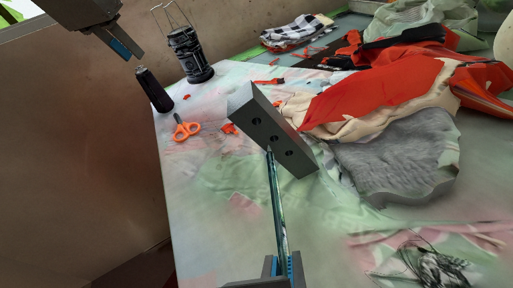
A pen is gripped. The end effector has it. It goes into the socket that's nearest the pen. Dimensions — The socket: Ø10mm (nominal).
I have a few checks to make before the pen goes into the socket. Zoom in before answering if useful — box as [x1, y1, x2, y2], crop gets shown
[230, 110, 330, 210]
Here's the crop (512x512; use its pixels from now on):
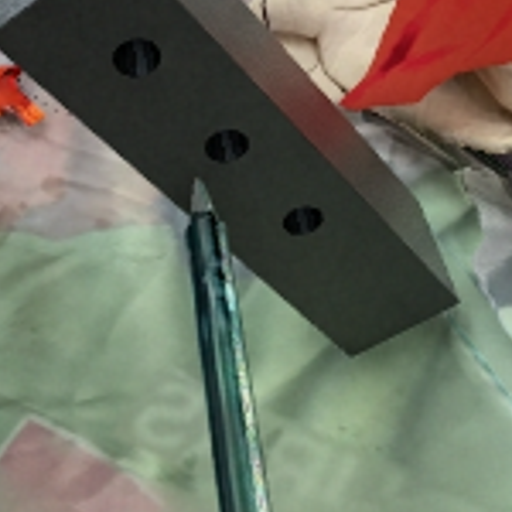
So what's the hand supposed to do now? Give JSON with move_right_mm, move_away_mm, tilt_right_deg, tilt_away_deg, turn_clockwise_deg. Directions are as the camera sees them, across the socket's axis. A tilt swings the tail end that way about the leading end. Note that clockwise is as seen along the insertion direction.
{"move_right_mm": 7.6, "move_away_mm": 6.1, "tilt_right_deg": 2, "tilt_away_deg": -6, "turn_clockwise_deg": 0}
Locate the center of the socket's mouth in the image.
x=226, y=146
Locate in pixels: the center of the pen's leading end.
x=197, y=176
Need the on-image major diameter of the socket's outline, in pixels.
44 px
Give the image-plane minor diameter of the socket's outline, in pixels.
32 px
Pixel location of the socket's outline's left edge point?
x=204, y=150
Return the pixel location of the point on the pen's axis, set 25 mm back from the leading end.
x=211, y=272
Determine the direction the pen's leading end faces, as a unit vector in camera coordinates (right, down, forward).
[-0.07, -0.76, 0.64]
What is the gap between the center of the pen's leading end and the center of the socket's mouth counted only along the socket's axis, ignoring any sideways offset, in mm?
13.9 mm
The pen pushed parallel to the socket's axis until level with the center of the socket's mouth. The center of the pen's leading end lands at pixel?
x=189, y=133
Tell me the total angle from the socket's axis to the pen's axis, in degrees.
7°
